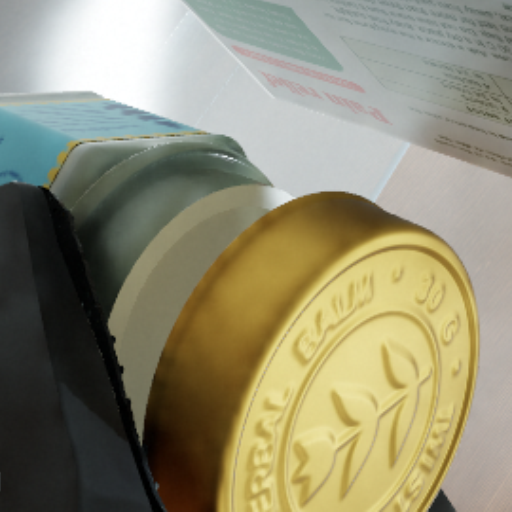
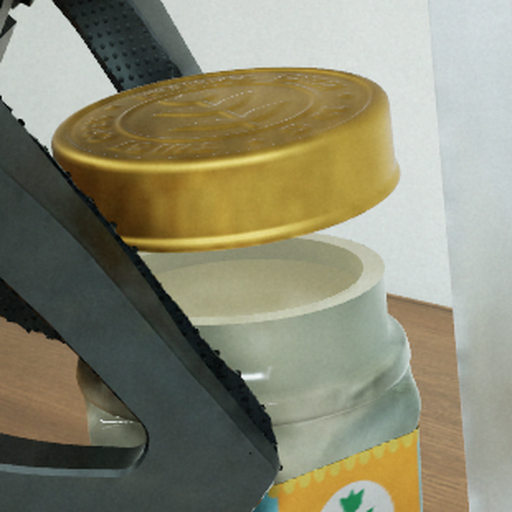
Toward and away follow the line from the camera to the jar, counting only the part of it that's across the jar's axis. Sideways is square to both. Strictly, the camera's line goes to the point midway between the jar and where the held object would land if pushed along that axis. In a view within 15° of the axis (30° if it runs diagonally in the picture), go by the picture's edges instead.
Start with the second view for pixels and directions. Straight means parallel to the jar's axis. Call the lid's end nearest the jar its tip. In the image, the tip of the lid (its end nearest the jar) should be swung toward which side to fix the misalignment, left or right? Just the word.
left
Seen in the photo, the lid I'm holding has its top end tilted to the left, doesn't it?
Yes
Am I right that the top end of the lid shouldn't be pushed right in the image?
No
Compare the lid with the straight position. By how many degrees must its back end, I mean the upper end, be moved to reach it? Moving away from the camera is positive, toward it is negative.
+2°
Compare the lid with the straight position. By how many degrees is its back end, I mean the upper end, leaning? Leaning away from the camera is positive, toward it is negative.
-2°
